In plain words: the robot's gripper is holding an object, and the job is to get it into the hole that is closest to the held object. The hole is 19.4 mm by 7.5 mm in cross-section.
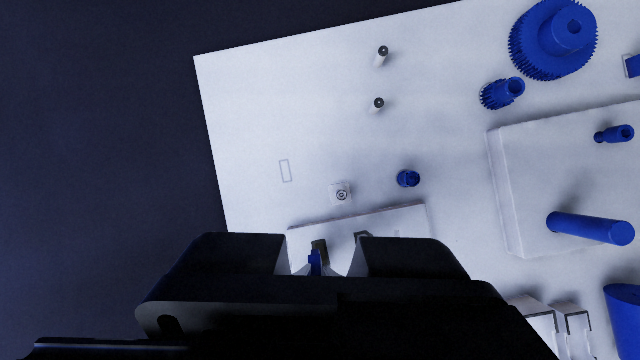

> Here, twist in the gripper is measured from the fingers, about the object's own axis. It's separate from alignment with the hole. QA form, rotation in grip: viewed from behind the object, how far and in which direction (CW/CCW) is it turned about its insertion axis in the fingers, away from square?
12° CCW
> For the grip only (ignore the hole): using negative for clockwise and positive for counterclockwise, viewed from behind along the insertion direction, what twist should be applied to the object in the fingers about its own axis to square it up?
-12°
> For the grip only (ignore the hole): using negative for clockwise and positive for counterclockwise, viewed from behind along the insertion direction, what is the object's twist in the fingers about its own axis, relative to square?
12°
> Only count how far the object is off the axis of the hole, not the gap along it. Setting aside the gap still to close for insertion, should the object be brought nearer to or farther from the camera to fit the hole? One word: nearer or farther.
nearer
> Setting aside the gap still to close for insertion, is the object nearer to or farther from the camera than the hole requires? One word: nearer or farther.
farther
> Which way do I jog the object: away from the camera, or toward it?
toward
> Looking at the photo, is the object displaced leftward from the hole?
Yes
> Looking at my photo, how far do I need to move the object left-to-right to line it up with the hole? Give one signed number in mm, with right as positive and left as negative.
+2.9 mm
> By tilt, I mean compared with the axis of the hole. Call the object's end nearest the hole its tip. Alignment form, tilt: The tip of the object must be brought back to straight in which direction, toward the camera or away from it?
The tip must be brought back 12° away from the camera.
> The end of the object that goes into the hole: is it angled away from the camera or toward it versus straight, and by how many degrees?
Toward the camera, 12°
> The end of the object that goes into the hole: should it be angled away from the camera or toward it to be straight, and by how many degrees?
Away from the camera, 12°
